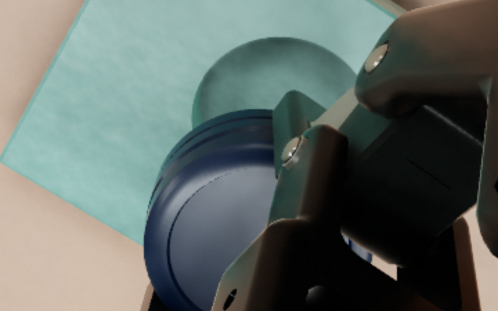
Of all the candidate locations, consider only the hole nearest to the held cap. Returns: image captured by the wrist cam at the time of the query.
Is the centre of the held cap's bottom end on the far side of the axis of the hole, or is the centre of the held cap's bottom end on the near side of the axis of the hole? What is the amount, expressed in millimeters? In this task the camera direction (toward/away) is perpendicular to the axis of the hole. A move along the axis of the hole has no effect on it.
Far side, 7.1 mm
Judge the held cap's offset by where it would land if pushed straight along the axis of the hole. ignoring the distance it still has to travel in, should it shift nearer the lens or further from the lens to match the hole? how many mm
nearer the lens, 7.1 mm
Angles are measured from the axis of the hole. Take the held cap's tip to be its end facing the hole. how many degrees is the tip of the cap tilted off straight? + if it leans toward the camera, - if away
-4°
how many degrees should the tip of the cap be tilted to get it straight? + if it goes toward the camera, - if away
+4°
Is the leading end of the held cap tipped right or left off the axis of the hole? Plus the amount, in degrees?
Left, 7 deg
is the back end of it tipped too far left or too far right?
right
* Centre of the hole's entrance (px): (281, 124)
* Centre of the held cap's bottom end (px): (256, 204)
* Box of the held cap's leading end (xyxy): [152, 107, 358, 294]
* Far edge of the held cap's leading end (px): (240, 293)
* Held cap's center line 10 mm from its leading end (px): (258, 227)
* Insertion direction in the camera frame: [0.09, -0.32, 0.94]
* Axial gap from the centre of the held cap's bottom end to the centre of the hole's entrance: 30.1 mm
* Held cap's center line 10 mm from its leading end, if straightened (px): (251, 229)
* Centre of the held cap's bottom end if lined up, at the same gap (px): (271, 178)
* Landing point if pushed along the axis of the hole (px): (268, 147)
